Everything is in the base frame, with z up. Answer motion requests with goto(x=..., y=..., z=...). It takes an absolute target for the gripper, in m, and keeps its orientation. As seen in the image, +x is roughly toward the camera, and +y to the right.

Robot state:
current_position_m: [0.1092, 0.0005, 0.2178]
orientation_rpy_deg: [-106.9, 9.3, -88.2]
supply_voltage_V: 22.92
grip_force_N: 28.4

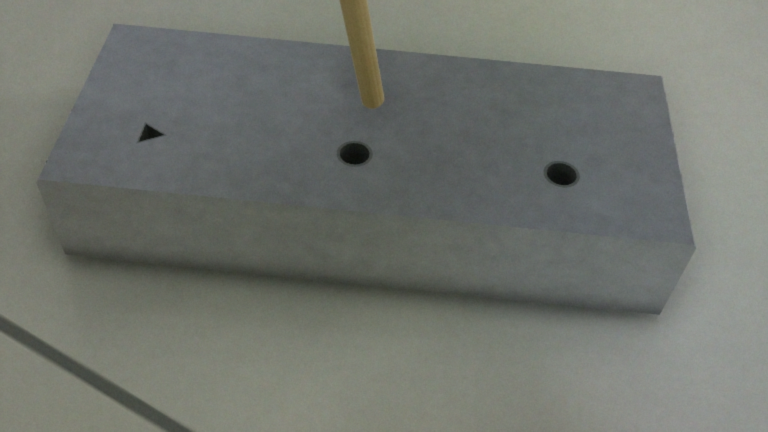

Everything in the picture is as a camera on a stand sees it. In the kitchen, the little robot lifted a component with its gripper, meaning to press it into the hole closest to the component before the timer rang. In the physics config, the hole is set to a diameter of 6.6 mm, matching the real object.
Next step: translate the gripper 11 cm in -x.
goto(x=-0.0008, y=0.0005, z=0.2178)
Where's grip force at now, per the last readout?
28.4 N
